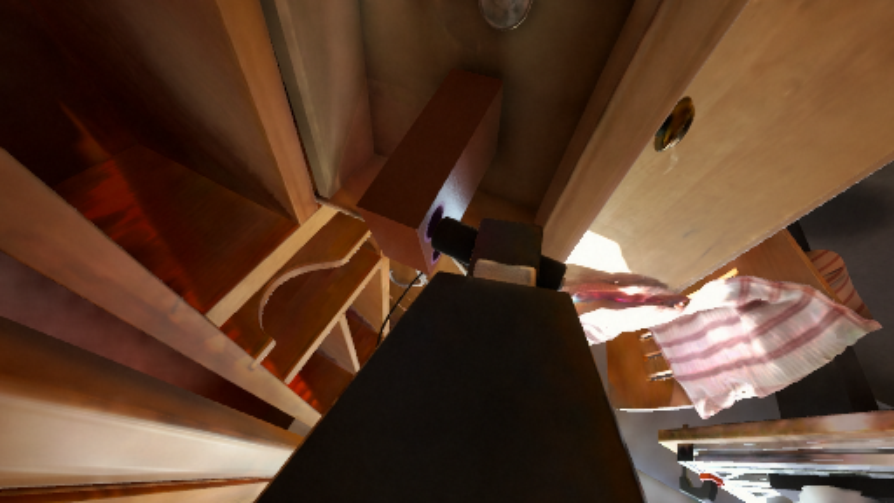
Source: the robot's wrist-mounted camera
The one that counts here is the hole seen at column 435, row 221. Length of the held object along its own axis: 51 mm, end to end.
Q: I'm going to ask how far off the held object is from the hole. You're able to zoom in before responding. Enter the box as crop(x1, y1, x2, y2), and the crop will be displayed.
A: crop(350, 110, 570, 330)
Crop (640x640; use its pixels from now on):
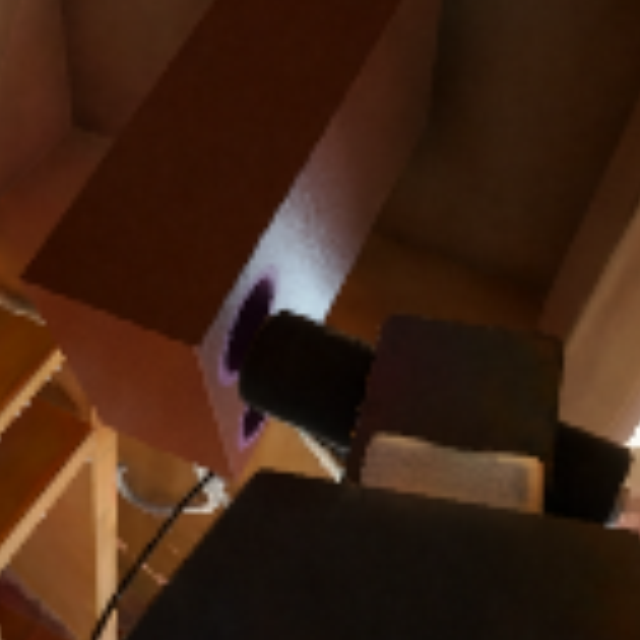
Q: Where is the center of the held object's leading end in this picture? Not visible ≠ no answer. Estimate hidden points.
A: [260, 354]
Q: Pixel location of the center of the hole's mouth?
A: [249, 325]
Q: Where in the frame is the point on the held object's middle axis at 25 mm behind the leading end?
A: [428, 421]
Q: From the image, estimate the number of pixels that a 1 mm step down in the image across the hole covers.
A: 6.8
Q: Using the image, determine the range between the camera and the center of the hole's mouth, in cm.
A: 13.4 cm
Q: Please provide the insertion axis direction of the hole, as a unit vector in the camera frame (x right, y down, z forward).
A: [-0.90, -0.36, 0.24]
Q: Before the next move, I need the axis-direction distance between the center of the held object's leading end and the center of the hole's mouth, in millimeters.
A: 6
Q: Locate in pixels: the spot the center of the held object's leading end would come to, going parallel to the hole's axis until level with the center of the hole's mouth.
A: [224, 340]
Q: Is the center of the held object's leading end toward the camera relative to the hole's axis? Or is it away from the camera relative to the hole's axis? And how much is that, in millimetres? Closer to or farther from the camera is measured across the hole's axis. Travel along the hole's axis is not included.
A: Hard to tell from this view: probably between 10 mm toward and 0 mm. I'd look again from closer, or from another side.
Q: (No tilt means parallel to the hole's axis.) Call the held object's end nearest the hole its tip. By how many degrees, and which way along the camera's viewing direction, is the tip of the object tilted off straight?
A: 6° away from the camera
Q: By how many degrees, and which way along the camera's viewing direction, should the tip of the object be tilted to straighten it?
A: 6° toward the camera
